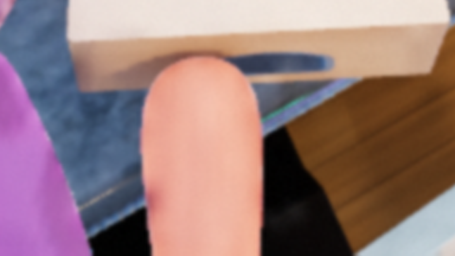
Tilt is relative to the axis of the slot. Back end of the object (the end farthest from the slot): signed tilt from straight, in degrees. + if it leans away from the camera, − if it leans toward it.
-3.3°
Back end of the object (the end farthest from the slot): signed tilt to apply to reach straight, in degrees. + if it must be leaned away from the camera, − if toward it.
3.3°
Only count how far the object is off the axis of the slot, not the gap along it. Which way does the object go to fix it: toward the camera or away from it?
Away from the camera, 5.7 mm.
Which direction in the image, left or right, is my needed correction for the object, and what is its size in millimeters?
Right, 13.3 mm
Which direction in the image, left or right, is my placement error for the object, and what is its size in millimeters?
Left, 13.3 mm
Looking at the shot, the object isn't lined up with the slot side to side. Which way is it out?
Left
